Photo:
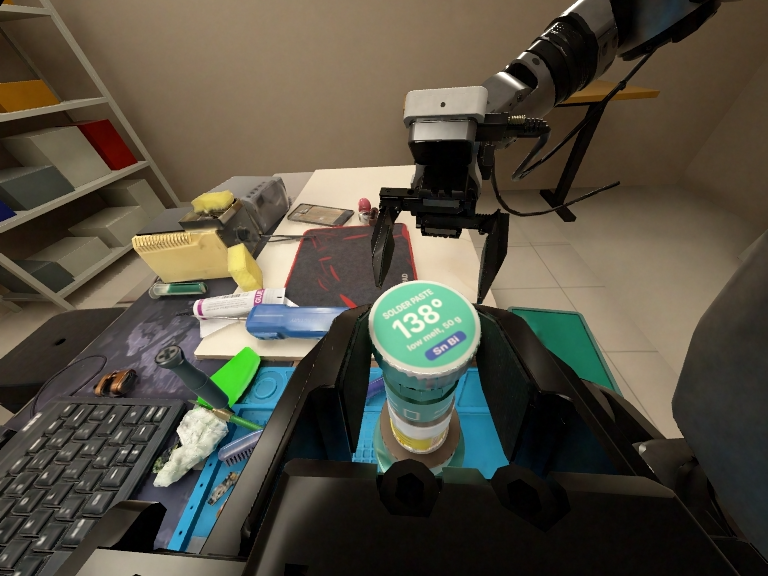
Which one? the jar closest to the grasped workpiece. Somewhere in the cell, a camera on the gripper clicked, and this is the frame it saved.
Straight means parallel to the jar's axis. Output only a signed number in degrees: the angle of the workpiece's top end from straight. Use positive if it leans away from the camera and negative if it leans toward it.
-4.7
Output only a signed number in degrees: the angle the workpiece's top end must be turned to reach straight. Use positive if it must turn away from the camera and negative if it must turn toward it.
4.7
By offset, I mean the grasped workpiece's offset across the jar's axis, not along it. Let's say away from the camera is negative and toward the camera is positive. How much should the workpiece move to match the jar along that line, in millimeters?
-3.4 mm
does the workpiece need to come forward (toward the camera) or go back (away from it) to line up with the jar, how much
back, 3.4 mm
